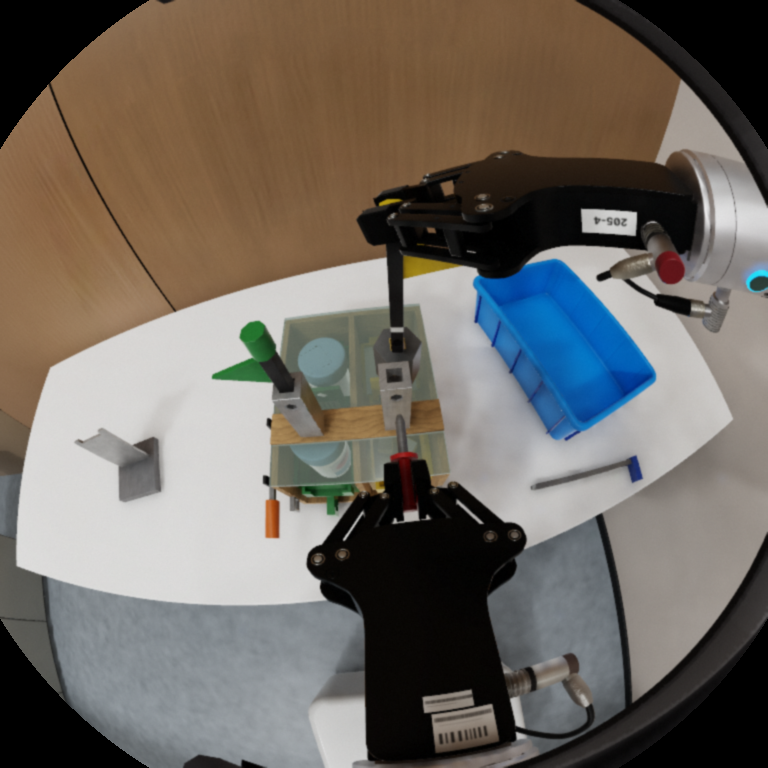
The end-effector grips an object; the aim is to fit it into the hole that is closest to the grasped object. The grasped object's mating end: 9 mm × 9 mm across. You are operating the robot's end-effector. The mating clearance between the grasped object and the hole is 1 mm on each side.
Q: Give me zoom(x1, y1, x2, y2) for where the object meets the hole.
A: zoom(330, 280, 430, 380)
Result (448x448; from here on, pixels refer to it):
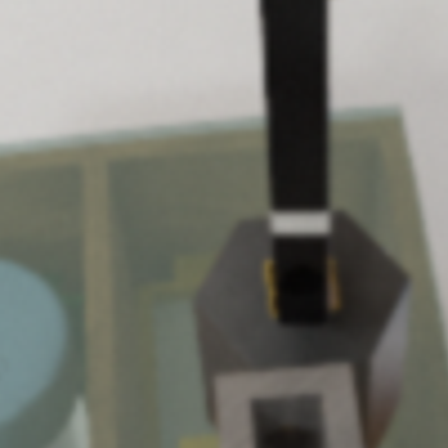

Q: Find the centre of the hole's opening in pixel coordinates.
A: (302, 285)

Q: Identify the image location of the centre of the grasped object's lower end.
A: (303, 310)

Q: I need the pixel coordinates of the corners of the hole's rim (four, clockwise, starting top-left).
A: (268, 264), (329, 258), (337, 307), (274, 313)

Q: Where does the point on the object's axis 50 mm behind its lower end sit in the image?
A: (297, 104)

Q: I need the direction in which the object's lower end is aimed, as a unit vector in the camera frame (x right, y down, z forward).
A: [0.05, 0.50, 0.86]

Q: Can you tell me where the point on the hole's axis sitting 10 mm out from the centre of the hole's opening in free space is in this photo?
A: (301, 250)

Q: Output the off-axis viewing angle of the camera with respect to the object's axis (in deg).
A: 36.7°

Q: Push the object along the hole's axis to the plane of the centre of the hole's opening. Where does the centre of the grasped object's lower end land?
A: (303, 312)

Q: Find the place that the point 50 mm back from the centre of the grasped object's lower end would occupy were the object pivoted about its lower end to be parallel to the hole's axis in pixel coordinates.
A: (298, 106)

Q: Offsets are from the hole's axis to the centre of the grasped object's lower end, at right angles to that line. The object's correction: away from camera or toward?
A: Away from the camera.

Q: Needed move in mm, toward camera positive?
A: -6 mm

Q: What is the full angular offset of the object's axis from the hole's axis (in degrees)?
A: 0.5°
